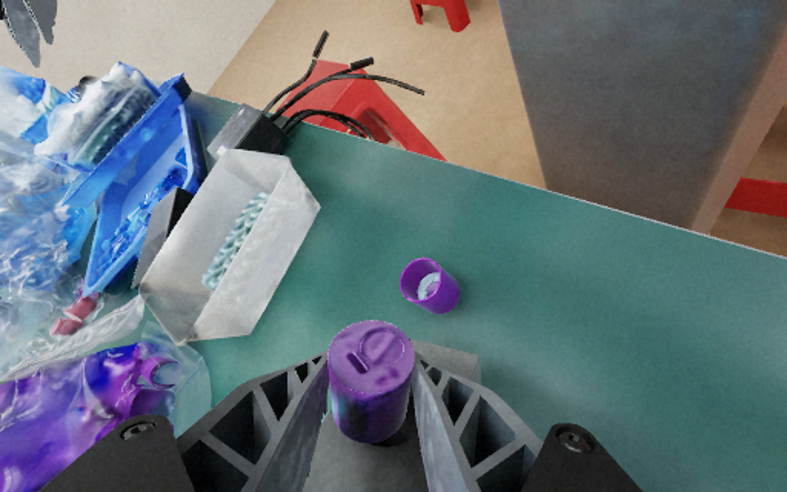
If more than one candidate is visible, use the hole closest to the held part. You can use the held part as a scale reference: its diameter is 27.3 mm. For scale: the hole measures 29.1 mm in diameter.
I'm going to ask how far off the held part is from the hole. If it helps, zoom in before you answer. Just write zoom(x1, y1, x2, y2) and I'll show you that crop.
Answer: zoom(270, 260, 460, 450)
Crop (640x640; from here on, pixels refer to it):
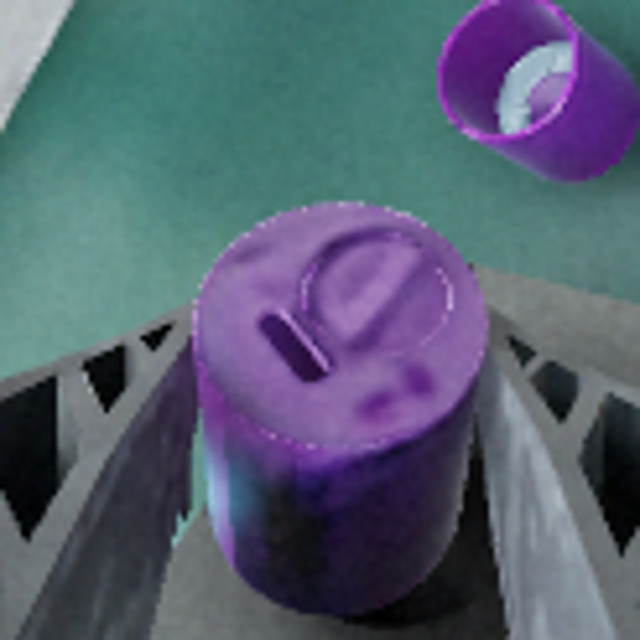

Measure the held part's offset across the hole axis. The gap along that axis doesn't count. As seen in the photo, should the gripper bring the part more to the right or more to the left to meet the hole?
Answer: It should bring it more to the right.

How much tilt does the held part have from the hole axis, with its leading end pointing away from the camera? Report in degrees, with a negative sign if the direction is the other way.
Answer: +12

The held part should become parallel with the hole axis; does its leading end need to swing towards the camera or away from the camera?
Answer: Towards

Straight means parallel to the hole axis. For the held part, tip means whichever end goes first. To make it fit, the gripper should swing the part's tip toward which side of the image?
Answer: Right

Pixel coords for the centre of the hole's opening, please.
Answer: [402, 498]

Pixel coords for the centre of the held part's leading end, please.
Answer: [336, 484]

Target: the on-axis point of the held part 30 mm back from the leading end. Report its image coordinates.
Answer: [342, 312]

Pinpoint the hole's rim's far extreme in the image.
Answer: [376, 399]

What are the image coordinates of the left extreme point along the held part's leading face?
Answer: [210, 511]

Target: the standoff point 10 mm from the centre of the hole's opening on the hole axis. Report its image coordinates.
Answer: [388, 434]

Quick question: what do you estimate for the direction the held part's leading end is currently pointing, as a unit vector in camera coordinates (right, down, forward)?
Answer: [-0.06, 0.82, 0.57]

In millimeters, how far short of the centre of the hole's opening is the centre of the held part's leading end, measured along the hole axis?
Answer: 4 mm

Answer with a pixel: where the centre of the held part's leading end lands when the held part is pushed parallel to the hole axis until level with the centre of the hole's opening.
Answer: [342, 508]
